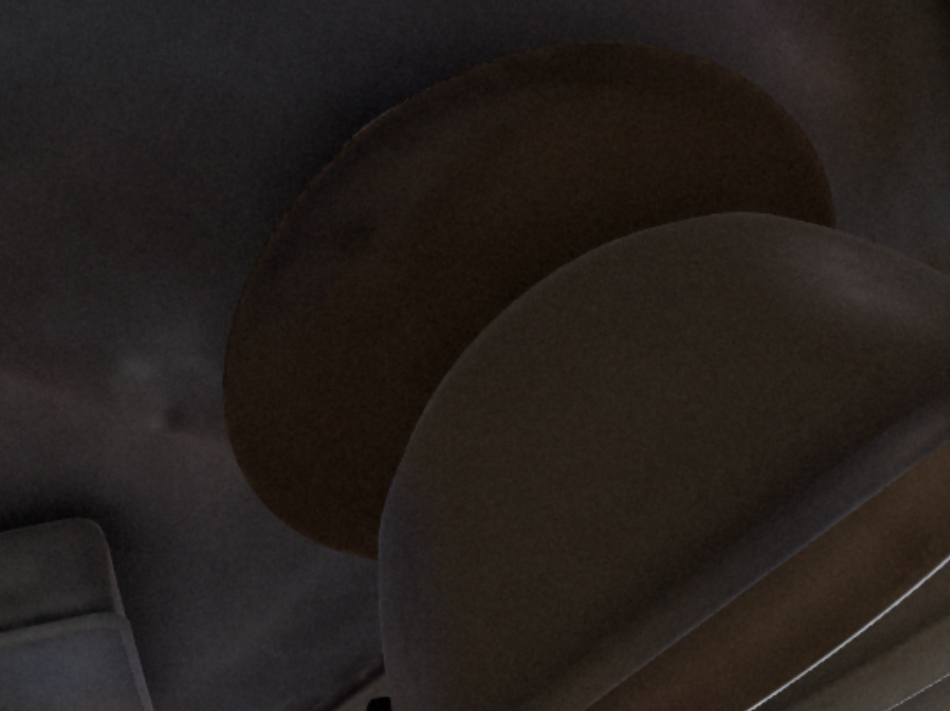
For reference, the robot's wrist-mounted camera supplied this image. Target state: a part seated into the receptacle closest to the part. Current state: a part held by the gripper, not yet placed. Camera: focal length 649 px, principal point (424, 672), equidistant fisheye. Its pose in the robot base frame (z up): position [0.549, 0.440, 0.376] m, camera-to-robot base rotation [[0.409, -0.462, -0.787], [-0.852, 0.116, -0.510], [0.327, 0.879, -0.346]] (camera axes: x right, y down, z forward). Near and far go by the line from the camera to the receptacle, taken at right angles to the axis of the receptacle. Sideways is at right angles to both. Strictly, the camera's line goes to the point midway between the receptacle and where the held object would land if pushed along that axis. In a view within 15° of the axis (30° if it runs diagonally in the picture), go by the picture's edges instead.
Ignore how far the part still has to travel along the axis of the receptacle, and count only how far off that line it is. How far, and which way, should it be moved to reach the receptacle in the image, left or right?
1 mm left

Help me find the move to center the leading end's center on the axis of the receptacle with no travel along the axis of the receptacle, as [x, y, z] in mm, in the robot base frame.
[4.5, 9.4, 0.0]

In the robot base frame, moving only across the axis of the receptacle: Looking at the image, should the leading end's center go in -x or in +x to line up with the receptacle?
+x

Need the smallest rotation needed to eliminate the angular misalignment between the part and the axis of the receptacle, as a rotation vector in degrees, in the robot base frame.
[-6, -4, 0]

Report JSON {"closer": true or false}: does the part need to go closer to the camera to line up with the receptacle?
{"closer": true}

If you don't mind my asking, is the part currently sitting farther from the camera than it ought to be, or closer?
farther

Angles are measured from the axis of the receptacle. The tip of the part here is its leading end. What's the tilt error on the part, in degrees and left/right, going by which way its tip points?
6.1° left

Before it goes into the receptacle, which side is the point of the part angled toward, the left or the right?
It's angled toward the left.

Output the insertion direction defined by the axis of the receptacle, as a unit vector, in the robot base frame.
[0.00, 0.00, -1.00]
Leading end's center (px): (618, 431)
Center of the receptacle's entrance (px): (568, 364)
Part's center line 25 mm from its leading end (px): (691, 522)
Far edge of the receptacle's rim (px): (650, 486)
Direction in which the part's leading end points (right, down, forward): [-0.44, -0.83, 0.35]
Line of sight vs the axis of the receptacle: 51.1°
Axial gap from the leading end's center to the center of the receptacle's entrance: 13 mm
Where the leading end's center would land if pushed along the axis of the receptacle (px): (588, 388)
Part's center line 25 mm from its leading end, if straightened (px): (678, 527)
